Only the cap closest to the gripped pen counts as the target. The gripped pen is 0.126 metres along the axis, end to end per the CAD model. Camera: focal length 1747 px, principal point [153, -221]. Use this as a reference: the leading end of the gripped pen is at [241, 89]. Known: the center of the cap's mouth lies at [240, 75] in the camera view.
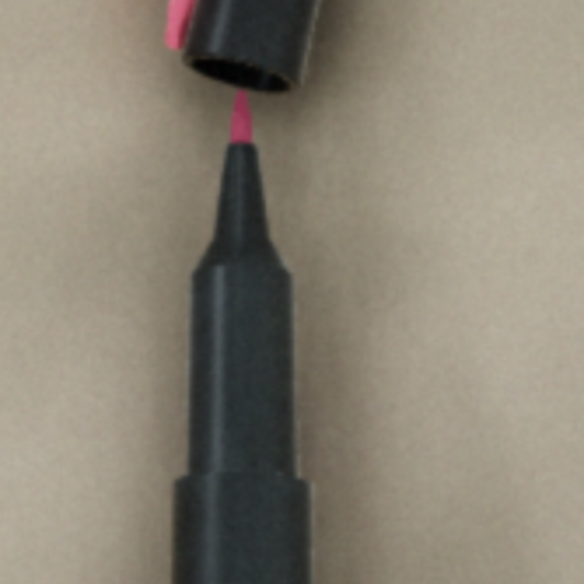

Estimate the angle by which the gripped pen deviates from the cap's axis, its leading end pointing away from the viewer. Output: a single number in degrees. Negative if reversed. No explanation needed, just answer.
10
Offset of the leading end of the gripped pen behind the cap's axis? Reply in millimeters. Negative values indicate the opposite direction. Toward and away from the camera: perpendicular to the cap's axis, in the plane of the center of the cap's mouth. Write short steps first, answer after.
Leading end at [241, 89], cap at [240, 75]
Gap along the axis ≈ 1.7 mm
Pushed straight in, it lands at [246, 70]
Its miss has a component of 5.6 px toward the viewer
Scale that way ≈ 2.69 px/mm
Offset = 5.6 / 2.69 = 2.1 mm
Answer: -2.1
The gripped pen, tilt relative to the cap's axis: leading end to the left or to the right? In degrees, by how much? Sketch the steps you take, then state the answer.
Leading end at [241, 89]
30 mm back along its center line: [241, 467]
If it were straight, that would be at [154, 461]
The difference has a component of 85.6 px to the right
At about 13.18 px/mm, that's 85.6 / 13.18 = 6.5 mm
Its rear end leans asin(6.5 / 30) = 13° that way, so its leading end points to the left
Answer: Left, 13°
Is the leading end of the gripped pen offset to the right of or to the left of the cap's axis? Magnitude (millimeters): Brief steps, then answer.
Leading end at [241, 89], cap at [240, 75]
Gap along the axis ≈ 1.7 mm
Pushed straight in, it lands at [246, 70]
Its miss has a component of 4.6 px to the right
Scale that way ≈ 11.82 px/mm
Offset = 4.6 / 11.82 = 0.4 mm
Answer: Right, 0.4 mm
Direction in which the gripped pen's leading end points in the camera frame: [0.03, -0.85, 0.52]
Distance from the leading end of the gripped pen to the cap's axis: 2.1 mm
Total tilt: 16°
